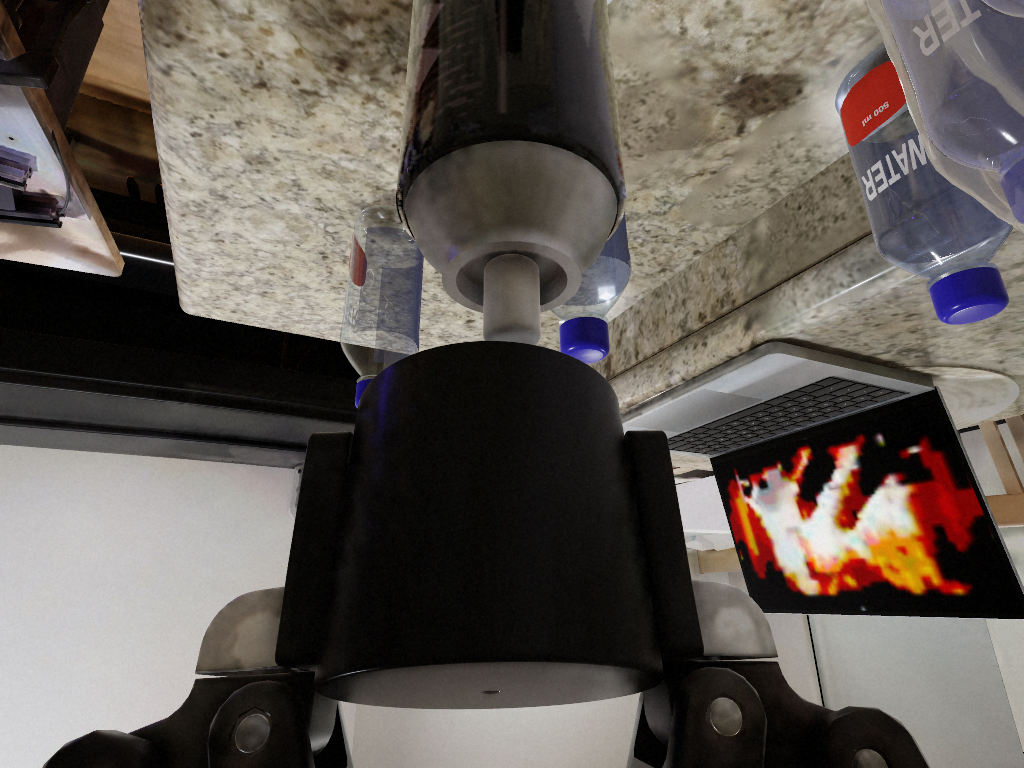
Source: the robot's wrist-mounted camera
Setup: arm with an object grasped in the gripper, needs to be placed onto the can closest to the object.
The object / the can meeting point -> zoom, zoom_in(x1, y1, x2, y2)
zoom_in(290, 200, 700, 610)
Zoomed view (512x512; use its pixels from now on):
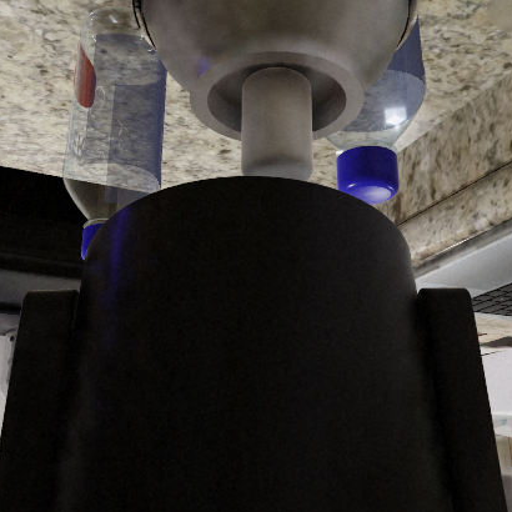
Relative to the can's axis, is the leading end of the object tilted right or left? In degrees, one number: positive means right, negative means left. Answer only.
-1
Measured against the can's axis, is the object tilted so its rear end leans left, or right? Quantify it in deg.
right, 1 degree
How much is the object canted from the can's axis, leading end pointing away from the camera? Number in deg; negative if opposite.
15
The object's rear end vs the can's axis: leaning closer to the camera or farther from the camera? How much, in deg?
closer, 15 degrees
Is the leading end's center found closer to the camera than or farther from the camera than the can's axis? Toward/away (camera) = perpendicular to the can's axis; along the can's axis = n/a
farther
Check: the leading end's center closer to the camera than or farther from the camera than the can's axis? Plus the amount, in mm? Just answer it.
farther, 3 mm
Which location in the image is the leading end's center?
[249, 278]
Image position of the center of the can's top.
[277, 177]
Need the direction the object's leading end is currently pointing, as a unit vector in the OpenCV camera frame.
[-0.03, -0.81, 0.59]
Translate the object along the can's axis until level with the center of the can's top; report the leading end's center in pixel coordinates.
[250, 185]
